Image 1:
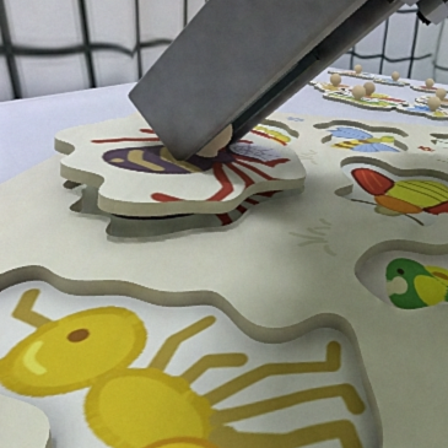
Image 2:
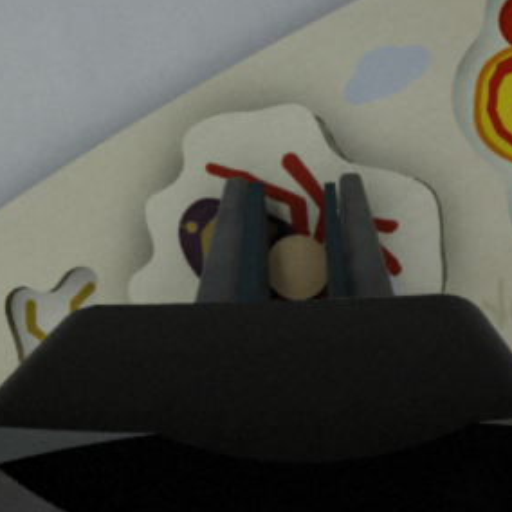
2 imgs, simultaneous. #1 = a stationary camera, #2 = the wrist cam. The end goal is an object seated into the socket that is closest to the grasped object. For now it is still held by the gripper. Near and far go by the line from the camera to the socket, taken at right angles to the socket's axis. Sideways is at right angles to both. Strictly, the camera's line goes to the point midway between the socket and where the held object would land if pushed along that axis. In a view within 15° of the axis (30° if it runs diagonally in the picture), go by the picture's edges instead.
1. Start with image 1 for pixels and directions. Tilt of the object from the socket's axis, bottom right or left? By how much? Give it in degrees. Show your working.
Bottom at (195, 164)
10 mm back along its center line: (200, 133)
If it were straight, that would be at (195, 131)
The difference has a component of 4.7 px right
At about 3.88 px/mm, that's 4.7 / 3.88 = 1.2 mm
Its rear end leans asin(1.2 / 10) = 7° that way, so its bottom points left
Answer: left, 7°

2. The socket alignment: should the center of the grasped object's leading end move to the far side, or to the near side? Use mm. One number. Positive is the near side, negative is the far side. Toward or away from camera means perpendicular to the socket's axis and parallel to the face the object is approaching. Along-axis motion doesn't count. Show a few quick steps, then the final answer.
Bottom at (195, 164), socket at (198, 183)
Gap along the axis ≈ 7.7 mm
Pushed straight in, it lands at (195, 188)
Its miss has a component of 4.6 px to the near side
Scale that way ≈ 1.26 px/mm
Offset = 4.6 / 1.26 = 3.7 mm
Answer: -3.7

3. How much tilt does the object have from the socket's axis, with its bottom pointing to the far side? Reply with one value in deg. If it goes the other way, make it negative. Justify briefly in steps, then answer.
If it were straight, the object would be seen about 70° from end-on
It's seen about 66° from end-on
Its rear end leans 70 - 66 = 4° to the near side, so its bottom points to the far side
Answer: 4
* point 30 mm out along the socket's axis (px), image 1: (198, 87)
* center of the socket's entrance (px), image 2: (302, 253)
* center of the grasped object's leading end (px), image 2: (285, 260)
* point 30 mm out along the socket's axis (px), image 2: (297, 239)
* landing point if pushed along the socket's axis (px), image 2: (287, 262)

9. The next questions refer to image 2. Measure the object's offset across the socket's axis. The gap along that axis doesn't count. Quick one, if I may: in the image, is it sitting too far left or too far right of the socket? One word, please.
left

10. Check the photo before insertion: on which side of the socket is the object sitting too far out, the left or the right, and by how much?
The left, 3.2 mm

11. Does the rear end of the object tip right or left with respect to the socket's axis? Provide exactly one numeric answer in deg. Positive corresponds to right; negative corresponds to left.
1

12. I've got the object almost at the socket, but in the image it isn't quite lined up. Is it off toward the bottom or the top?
bottom

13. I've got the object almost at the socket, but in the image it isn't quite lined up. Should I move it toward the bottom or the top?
top
